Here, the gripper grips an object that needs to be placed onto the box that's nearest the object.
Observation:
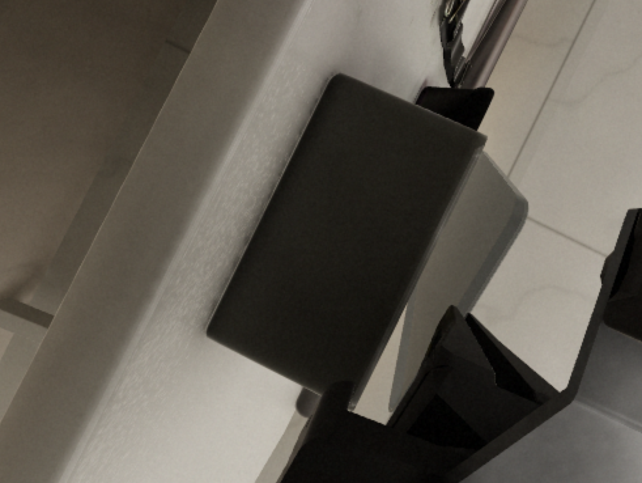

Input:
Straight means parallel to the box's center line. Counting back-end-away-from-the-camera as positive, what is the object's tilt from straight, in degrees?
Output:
5 degrees
